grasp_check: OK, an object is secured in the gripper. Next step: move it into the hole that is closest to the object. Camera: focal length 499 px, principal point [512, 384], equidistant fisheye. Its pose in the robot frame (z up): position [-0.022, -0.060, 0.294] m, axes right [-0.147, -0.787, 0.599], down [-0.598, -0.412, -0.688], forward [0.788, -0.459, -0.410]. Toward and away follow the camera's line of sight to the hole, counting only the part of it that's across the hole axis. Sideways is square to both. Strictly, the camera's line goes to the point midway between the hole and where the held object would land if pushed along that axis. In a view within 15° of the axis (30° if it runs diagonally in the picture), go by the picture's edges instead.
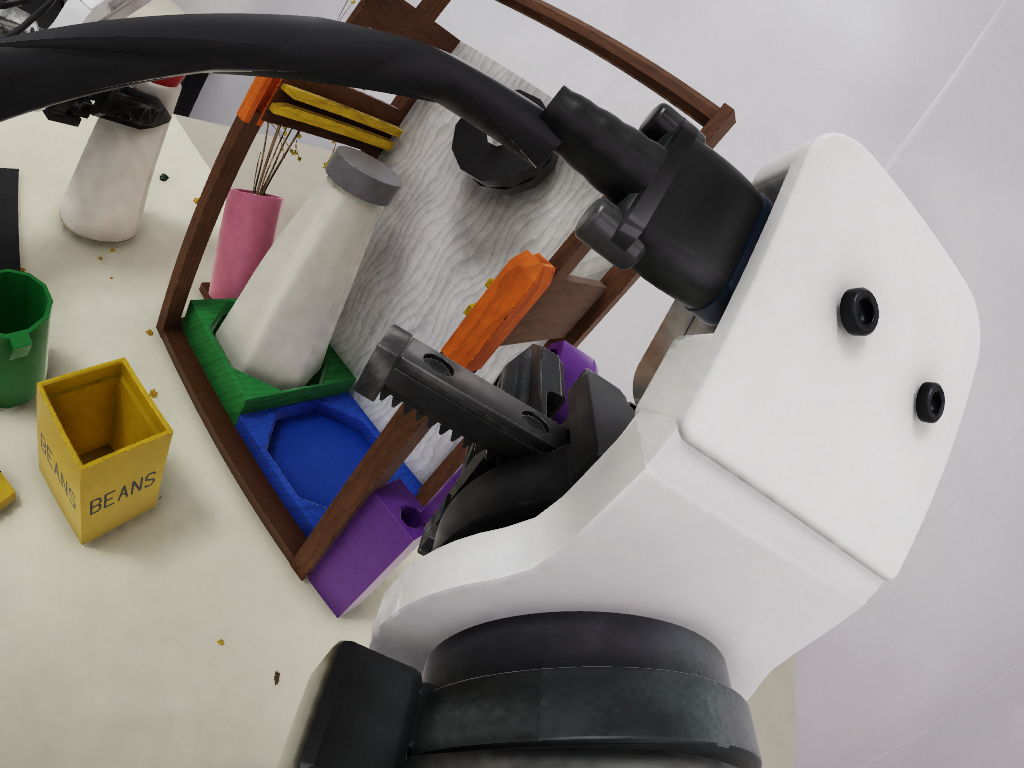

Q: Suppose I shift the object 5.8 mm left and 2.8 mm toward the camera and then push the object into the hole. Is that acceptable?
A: Not yet. Swing the object's rear end 13° away from the camera, pivoting on its leading end. Then make that move, and slide it straight in.

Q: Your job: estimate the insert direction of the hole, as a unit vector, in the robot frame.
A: [0.00, 0.00, -1.00]

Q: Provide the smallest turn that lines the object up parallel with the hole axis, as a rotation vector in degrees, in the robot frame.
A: [7, 11, 0]

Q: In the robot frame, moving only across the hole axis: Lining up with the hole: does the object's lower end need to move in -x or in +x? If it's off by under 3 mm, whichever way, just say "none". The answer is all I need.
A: none
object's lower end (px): [427, 518]
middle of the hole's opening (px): [412, 516]
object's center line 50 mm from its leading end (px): [477, 465]
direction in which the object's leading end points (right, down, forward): [-0.51, 0.61, 0.60]
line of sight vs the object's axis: 35°
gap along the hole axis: 2.8 mm
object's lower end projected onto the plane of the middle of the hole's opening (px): [424, 521]
